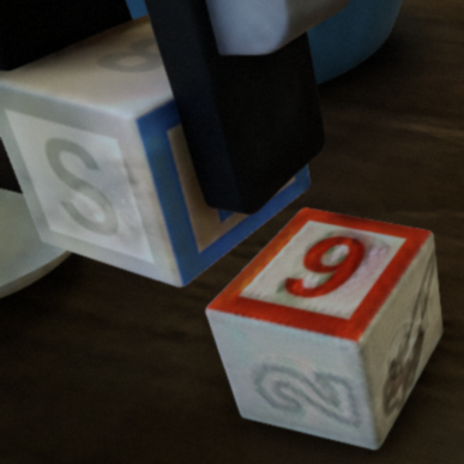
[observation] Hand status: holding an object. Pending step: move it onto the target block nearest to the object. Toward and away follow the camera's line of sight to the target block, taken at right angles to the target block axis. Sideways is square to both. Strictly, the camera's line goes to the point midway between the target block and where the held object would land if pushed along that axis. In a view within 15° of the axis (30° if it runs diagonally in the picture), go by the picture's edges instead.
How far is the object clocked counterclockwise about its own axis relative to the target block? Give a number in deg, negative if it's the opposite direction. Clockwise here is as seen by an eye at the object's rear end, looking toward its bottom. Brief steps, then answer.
Across its bottom, its midline runs from (108, 267) to (250, 170)
Matched to the target block, that would run from (117, 270) to (243, 168)
So it's rolled about 6° clockwise
Final answer: -6
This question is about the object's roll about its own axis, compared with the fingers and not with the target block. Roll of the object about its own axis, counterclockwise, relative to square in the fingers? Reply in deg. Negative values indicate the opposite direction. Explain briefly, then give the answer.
Across its bottom, its midline runs from (108, 267) to (250, 170)
Square in the fingers, that would run from (116, 270) to (243, 168)
So it's rolled about 6° clockwise
Final answer: -6
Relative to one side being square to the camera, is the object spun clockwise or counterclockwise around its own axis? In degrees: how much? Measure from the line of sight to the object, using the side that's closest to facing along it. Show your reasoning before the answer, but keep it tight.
Across its bottom, its midline runs from (108, 267) to (250, 170)
Square to the camera, that would run from (84, 243) to (277, 187)
So it's rolled about 36° counterclockwise
Final answer: counterclockwise, 36 degrees
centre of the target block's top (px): (327, 265)
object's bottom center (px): (187, 213)
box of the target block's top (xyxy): [199, 204, 436, 343]
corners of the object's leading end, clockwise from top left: (39, 244), (190, 153), (314, 187), (182, 292)
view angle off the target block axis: 49 degrees
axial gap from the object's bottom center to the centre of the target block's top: 14.3 mm
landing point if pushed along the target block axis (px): (207, 275)
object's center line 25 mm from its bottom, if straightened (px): (143, 85)
